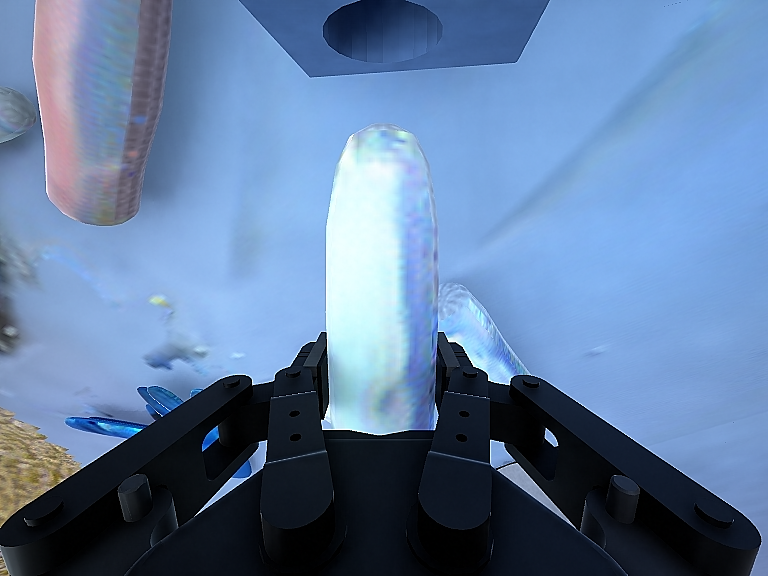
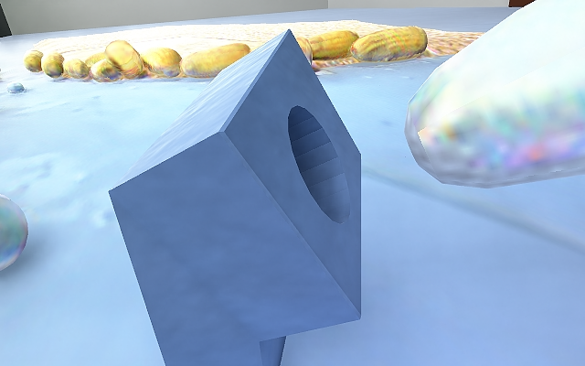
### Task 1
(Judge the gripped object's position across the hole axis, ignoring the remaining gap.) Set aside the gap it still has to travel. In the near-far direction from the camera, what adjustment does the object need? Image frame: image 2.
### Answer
Move it nearer the camera.

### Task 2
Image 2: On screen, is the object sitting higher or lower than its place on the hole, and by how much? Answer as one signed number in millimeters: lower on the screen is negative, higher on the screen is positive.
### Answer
-6.0 mm
